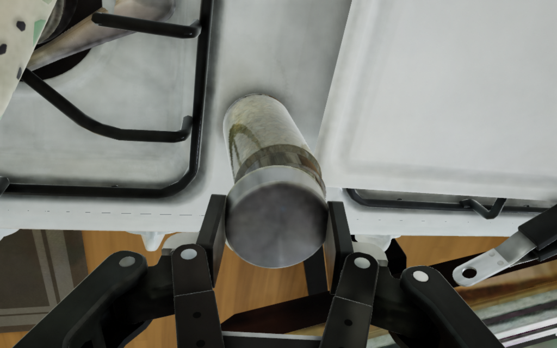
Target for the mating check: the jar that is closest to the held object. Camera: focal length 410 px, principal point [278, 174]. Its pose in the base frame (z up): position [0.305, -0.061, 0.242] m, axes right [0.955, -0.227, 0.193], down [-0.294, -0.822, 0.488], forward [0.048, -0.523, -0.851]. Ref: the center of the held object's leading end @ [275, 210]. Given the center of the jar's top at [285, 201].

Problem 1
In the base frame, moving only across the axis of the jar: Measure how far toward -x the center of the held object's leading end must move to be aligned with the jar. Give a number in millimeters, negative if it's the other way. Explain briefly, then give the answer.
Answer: Move to the right ≈ 5.7 mm, along [1.00, 0.05, 0.00]
Move further from the camera ≈ -0.7 mm, along [0.05, -1.00, 0.00]
x: 5.7 × 1.0 + -0.7 × 0.05 = 5.7 mm
=> -5.7

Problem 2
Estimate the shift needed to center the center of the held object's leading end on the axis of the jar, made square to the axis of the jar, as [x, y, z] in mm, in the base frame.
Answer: [5.7, 1.0, 0.0]

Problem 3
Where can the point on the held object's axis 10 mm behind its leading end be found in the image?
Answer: [277, 222]

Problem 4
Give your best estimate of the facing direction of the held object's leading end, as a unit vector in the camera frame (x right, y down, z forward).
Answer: [-0.12, -0.47, 0.88]

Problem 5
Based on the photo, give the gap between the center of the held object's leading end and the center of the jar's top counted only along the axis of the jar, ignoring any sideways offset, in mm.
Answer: 2.9 mm
